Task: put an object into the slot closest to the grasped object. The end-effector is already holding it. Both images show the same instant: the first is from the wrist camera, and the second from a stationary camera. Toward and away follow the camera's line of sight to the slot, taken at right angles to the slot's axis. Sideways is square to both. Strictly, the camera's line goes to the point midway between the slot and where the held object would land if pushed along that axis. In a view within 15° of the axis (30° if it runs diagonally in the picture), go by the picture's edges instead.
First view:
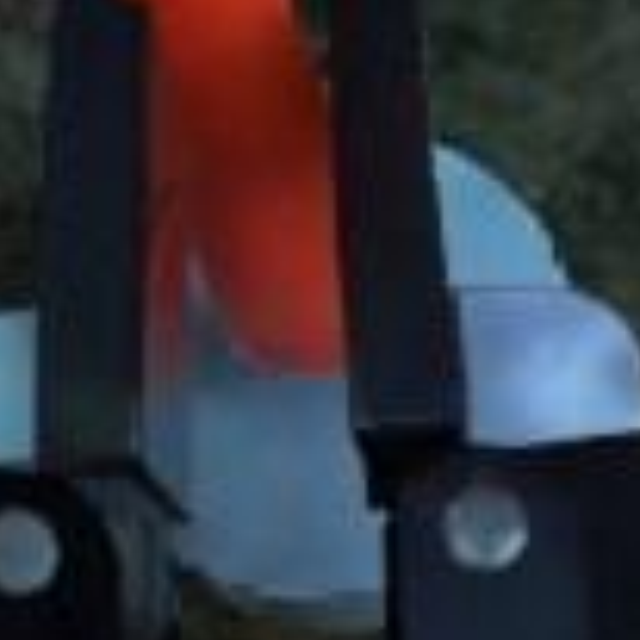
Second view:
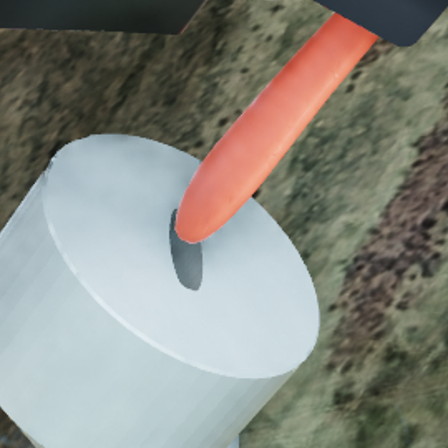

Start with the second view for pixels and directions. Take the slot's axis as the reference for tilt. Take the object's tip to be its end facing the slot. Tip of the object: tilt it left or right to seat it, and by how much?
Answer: Right by 3°
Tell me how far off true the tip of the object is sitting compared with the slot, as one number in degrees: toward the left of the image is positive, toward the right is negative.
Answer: 3°
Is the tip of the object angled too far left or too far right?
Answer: Too far left
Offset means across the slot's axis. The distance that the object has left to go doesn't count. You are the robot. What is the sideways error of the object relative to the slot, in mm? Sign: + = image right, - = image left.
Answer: -3.3 mm
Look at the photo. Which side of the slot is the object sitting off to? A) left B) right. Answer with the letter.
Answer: A
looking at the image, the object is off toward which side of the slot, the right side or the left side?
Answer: the left side
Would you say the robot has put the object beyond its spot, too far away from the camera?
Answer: No
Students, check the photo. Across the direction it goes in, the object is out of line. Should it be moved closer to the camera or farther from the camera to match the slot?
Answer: Farther
